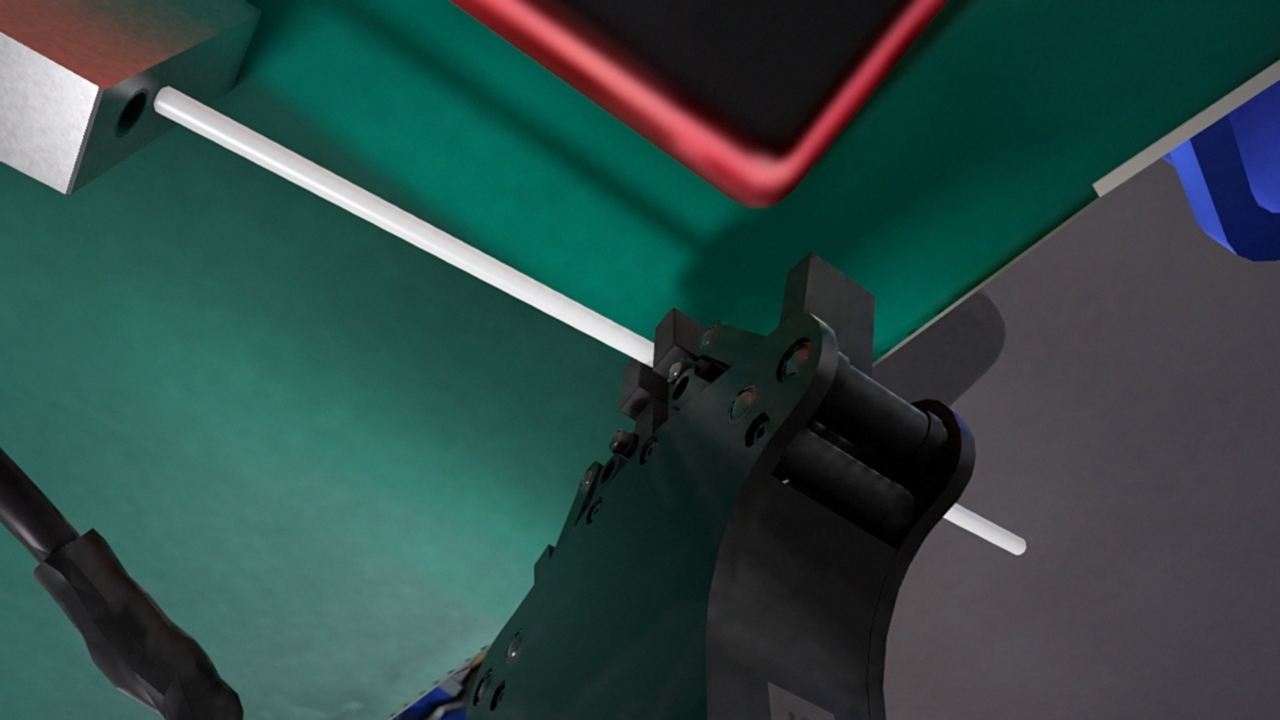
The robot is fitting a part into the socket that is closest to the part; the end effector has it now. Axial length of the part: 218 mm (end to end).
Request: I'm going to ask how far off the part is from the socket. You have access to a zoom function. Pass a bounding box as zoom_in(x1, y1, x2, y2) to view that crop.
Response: zoom_in(70, 0, 320, 250)
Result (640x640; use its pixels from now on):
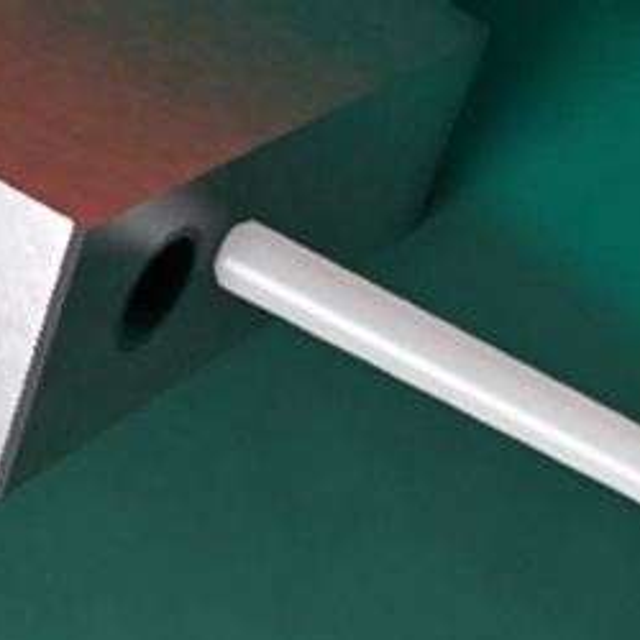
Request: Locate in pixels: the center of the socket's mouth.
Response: (158, 289)
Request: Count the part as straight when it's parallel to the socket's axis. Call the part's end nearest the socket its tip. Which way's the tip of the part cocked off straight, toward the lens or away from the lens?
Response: Toward
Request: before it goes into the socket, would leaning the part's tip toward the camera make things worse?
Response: yes
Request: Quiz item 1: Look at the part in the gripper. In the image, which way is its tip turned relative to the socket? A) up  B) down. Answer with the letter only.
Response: B
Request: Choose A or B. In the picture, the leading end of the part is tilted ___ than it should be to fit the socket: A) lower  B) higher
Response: A
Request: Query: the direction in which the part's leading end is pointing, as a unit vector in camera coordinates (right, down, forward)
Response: [-0.82, -0.42, -0.38]
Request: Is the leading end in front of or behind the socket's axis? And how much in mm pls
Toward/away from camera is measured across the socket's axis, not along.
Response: 3 mm behind
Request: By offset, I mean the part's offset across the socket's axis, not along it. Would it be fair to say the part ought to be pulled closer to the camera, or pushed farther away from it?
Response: pulled
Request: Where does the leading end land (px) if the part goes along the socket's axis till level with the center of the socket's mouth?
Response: (208, 237)
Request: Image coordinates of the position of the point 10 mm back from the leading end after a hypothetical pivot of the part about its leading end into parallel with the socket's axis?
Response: (384, 337)
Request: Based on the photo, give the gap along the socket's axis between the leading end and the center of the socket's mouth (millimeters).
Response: 1
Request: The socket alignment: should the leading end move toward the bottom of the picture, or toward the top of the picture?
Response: down
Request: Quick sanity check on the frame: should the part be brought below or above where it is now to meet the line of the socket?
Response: Below
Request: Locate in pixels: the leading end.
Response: (228, 248)
